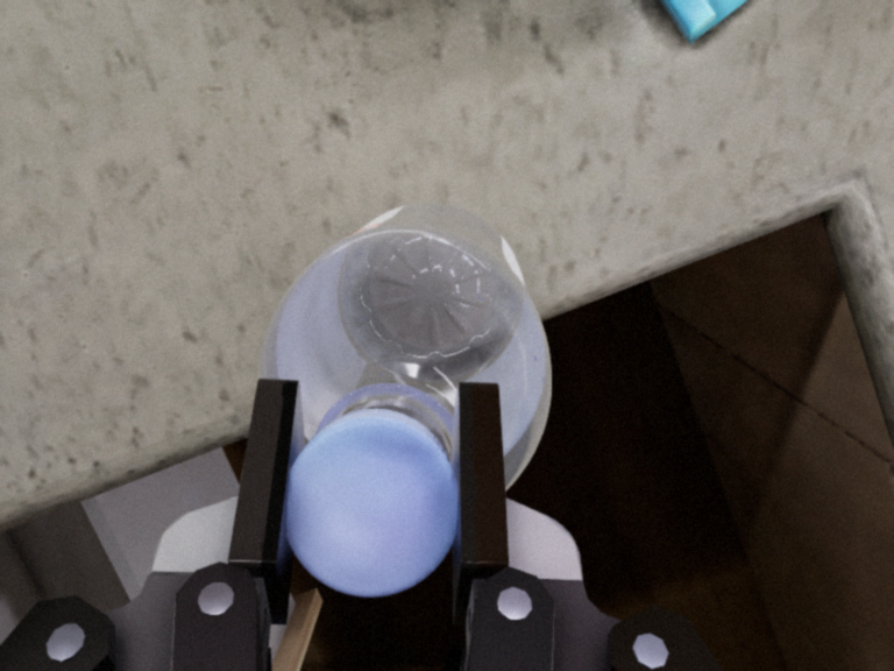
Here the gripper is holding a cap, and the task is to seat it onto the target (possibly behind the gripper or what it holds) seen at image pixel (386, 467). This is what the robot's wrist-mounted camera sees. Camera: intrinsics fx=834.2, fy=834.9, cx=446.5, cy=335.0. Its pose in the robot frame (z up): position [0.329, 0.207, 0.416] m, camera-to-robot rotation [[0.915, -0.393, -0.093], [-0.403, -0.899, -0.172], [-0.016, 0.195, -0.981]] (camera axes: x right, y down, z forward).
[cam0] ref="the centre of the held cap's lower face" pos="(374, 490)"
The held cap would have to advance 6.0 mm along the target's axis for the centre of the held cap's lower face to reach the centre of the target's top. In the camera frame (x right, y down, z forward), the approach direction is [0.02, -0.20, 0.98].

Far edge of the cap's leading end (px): (353, 569)
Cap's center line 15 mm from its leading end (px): (371, 503)
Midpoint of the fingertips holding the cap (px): (380, 412)
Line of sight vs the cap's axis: 9 degrees
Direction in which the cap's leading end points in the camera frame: [-0.06, 0.04, 1.00]
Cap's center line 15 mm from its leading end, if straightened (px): (365, 523)
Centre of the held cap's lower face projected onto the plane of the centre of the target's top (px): (377, 478)

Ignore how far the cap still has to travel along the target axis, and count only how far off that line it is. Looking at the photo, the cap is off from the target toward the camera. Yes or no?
No

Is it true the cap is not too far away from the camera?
No

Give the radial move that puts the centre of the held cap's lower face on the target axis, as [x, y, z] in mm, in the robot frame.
[2.6, 1.4, 0.0]

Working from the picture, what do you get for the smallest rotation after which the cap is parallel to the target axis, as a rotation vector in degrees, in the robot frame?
[10, -9, 0]

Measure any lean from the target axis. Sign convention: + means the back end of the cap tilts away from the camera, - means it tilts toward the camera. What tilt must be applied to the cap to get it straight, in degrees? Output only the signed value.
+14

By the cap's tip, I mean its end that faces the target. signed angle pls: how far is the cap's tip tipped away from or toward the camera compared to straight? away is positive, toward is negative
+14°

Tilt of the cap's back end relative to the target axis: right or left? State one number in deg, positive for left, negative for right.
-1

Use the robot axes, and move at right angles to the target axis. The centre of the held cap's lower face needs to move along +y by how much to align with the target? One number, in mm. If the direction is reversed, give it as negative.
+1.4

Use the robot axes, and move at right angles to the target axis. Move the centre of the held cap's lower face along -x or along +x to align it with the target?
+x
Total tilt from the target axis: 14 degrees
